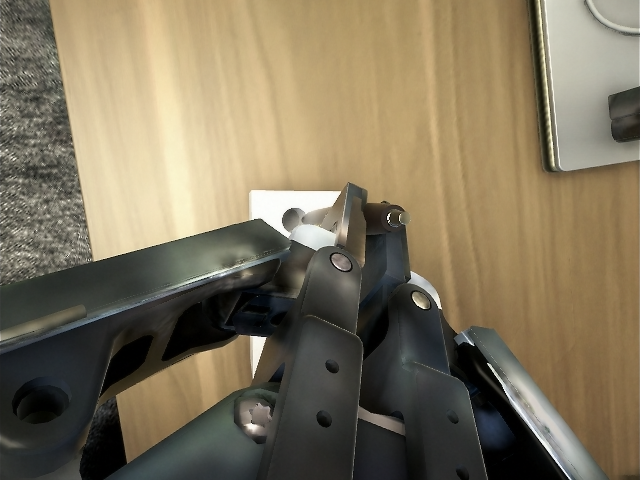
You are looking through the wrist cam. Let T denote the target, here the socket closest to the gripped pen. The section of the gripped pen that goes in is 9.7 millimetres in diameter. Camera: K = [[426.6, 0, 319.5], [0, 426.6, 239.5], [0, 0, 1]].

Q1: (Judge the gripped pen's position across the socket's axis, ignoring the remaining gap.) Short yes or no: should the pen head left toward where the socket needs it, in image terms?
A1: Yes
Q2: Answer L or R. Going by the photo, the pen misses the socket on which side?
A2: R
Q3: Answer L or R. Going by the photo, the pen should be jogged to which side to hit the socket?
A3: L
